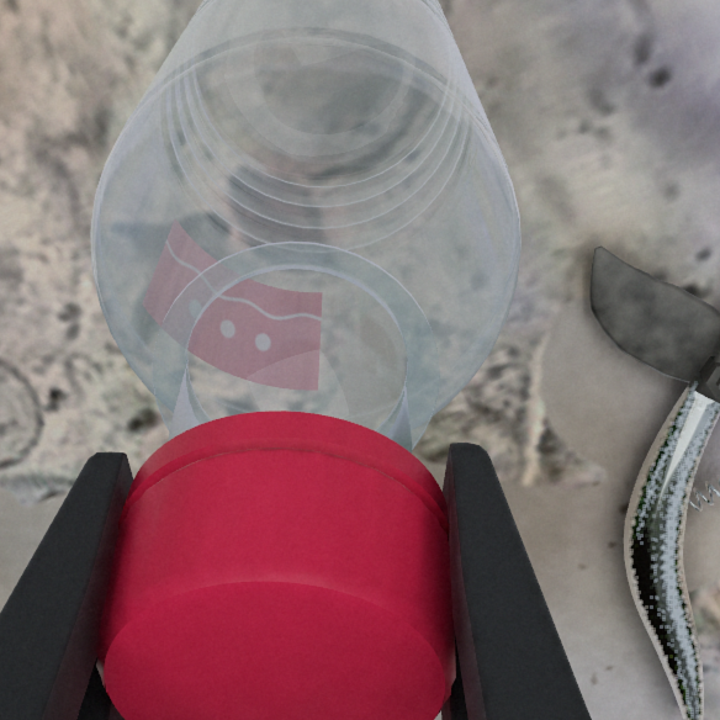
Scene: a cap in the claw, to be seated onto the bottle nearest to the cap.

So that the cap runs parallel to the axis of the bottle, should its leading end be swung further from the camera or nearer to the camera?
further

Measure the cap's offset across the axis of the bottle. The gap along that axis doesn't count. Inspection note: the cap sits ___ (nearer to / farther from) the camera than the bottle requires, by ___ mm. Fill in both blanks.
Farther from, 4.0 mm

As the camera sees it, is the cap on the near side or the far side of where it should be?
the far side

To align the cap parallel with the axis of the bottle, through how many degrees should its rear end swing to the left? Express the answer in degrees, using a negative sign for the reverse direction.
0

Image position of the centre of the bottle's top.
(290, 451)

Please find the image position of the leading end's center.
(287, 525)

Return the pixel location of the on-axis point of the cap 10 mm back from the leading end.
(280, 611)

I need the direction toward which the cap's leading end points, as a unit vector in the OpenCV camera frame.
[0.02, -0.62, 0.79]

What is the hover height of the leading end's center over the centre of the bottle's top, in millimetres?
7.2

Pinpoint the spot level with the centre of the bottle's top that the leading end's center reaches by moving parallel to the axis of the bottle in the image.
(291, 484)

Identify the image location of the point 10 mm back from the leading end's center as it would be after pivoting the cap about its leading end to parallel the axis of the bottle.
(283, 589)
